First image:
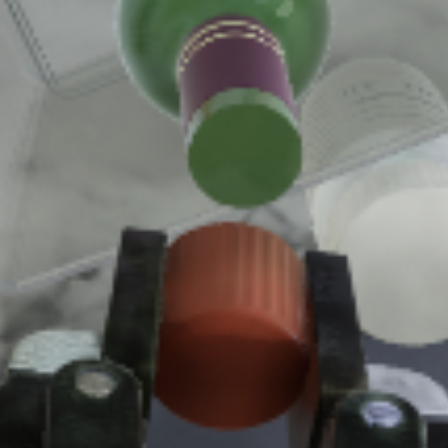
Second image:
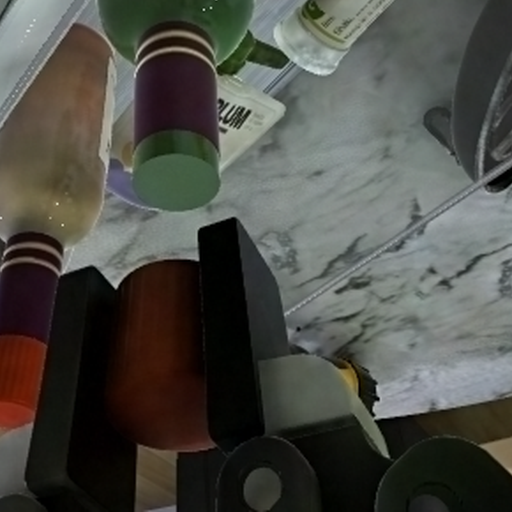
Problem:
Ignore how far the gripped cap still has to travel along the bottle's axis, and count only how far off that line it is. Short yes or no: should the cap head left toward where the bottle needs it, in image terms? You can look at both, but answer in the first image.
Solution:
No

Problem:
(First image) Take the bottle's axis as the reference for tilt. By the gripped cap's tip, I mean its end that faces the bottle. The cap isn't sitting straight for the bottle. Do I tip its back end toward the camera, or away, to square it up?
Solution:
Toward

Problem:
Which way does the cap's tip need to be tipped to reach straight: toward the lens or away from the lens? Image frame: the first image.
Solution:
Away from the lens, by 7°.

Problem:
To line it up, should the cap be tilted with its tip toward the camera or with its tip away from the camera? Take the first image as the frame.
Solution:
Tilt it 7° with its tip away from the camera.

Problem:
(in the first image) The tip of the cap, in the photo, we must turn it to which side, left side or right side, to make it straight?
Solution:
left

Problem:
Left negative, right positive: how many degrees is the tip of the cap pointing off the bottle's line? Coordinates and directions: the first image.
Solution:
5°

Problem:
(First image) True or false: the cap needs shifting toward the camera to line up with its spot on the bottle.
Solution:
True

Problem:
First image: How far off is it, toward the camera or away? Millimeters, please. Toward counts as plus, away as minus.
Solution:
-5.7 mm

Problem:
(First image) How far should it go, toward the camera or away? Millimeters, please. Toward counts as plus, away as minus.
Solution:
+5.7 mm
